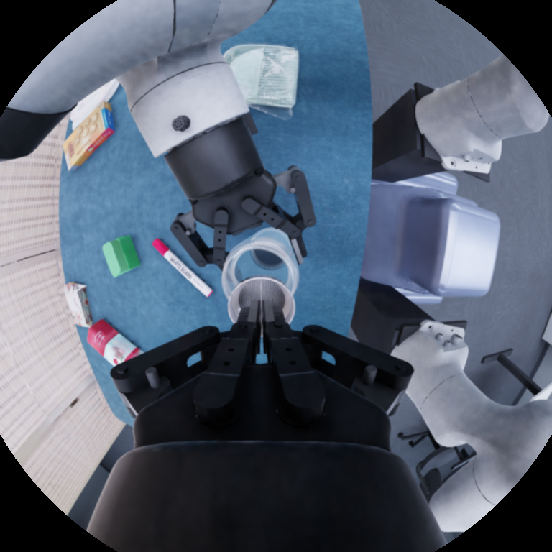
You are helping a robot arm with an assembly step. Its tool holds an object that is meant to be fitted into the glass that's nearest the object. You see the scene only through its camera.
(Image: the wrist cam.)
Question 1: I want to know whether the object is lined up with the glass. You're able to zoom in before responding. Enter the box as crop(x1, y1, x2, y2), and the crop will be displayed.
crop(180, 210, 350, 380)
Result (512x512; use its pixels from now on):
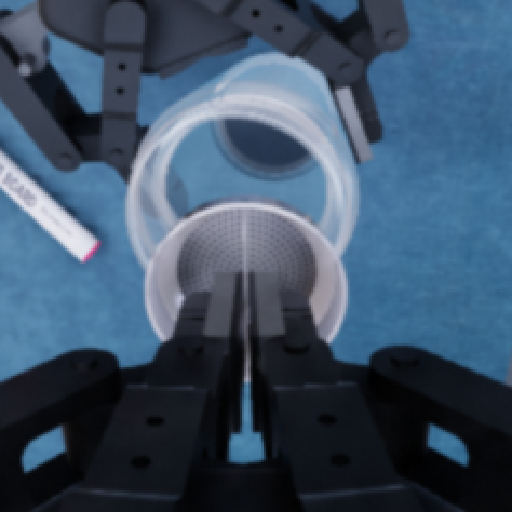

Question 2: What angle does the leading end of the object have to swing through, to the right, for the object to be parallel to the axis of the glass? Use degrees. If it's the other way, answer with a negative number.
6

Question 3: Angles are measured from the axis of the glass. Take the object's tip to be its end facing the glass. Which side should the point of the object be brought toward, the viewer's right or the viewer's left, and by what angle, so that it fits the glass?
The viewer's right, 6°

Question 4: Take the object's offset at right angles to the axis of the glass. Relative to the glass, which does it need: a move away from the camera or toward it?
toward

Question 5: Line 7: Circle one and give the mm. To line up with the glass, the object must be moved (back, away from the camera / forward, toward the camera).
Forward, toward the camera, 11.3 mm

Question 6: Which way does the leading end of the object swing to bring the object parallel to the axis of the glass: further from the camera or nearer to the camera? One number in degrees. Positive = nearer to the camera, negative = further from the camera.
-2

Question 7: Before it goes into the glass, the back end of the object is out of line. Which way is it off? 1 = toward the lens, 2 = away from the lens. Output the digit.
2
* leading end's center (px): (246, 272)
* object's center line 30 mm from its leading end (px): (244, 331)
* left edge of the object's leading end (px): (170, 251)
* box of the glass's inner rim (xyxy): [135, 119, 337, 312]
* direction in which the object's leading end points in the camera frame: [-0.04, -0.34, 0.94]
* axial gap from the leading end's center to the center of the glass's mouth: 5.7 mm
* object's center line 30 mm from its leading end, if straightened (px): (233, 323)
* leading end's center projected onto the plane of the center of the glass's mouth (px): (248, 265)
